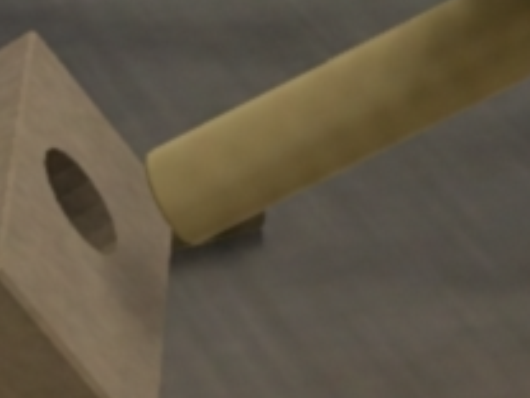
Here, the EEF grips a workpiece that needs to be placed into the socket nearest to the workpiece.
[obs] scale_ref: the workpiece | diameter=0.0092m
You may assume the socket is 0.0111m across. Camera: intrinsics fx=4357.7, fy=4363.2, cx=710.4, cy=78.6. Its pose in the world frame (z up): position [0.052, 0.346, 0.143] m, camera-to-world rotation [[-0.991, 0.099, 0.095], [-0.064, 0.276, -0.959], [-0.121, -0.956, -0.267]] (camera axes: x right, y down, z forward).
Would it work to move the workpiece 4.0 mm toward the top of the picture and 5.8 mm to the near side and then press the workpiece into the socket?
No. That move goes the wrong way. Tilt the workpiece's tail end 3.8° toward the top of the picture, pivoting on its leading end. Shift the workpiece 4.0 mm toward the top of the picture and 5.8 mm to the far side. Then push it straight in.
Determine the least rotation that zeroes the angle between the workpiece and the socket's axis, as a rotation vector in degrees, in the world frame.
[0, 4, 0]
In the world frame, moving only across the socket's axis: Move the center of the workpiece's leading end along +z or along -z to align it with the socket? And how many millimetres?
+z, 2.7 mm
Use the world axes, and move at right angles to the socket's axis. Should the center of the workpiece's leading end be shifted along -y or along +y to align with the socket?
-y
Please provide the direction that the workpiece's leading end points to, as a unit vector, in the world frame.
[0.93, -0.01, -0.36]
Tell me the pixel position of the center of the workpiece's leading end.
(170, 199)
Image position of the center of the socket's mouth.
(81, 201)
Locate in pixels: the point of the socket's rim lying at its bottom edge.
(113, 254)
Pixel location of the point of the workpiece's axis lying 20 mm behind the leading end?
(363, 102)
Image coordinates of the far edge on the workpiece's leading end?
(184, 190)
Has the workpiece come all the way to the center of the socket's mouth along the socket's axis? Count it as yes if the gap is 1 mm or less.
no
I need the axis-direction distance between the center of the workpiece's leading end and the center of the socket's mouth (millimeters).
9.4 mm
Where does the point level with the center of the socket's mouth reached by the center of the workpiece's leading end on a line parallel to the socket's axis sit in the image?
(84, 249)
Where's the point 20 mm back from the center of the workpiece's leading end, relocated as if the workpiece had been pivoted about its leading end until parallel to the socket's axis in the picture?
(355, 89)
